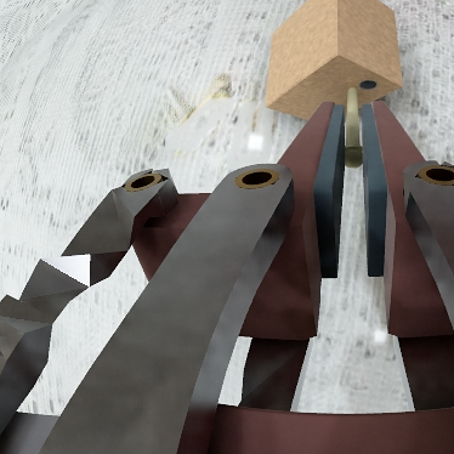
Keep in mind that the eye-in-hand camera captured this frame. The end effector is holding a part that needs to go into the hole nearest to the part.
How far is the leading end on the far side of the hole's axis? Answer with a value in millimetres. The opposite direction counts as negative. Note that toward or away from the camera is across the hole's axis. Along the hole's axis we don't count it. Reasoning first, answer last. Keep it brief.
Leading end at x=352, y=89, hole at x=368, y=84
Gap along the axis ≈ 0.2 mm
Pushed straight in, it lands at x=352, y=88
Its miss has a component of 3.1 px away from the camera
Scale that way ≈ 1.4 px/mm
Offset = 3.1 / 1.4 = 2.2 mm
Answer: +2.2
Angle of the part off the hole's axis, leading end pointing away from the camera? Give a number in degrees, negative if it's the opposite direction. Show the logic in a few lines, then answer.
If it were straight, the part would be seen about 60° from end-on
It's seen about 59° from end-on
Its rear end leans 60 - 59 = 1° towards the camera, so its leading end points away from the camera
Answer: +1
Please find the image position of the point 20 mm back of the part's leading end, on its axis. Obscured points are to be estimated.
x=352, y=139
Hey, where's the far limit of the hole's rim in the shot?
x=368, y=89
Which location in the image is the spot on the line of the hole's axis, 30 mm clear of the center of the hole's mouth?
x=372, y=164
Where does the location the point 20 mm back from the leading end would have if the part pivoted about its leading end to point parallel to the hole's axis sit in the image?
x=354, y=140
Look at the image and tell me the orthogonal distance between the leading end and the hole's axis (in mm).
6.2
